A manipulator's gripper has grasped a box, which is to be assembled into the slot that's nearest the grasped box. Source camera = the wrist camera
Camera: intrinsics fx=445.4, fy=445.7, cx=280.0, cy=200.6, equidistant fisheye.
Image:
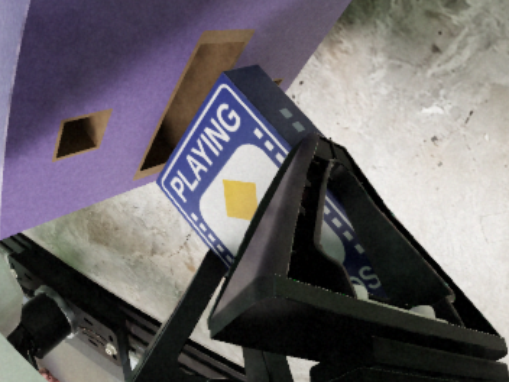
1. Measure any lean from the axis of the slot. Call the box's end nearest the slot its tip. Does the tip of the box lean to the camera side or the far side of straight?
It leans to the camera side, by 5°.
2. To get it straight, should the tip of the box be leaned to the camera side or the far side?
Lean it 5° to the far side.
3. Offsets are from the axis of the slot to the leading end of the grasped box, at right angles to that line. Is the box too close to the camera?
No.
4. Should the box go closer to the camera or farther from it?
Closer
